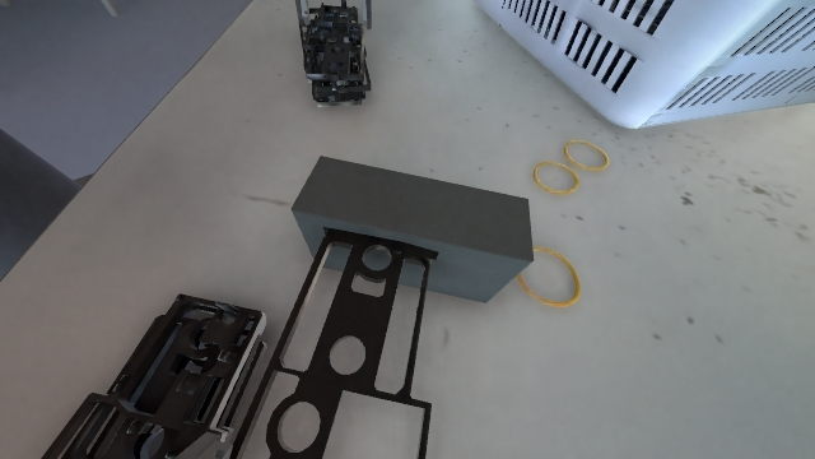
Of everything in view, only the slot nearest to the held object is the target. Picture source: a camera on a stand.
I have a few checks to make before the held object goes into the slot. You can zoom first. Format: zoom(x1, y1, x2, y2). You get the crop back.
zoom(230, 139, 550, 459)
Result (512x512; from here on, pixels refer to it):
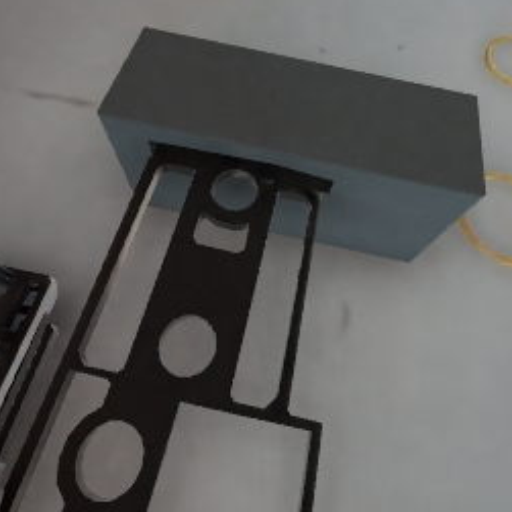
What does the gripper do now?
It's lined up and straight, so slide it straight in.
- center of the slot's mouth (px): (240, 166)
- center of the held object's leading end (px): (238, 167)
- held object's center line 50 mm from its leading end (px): (159, 433)
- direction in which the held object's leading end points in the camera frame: [0.19, -0.81, 0.55]
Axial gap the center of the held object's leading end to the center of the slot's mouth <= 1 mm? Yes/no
yes
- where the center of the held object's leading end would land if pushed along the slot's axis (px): (239, 165)
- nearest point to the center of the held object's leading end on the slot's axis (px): (239, 168)
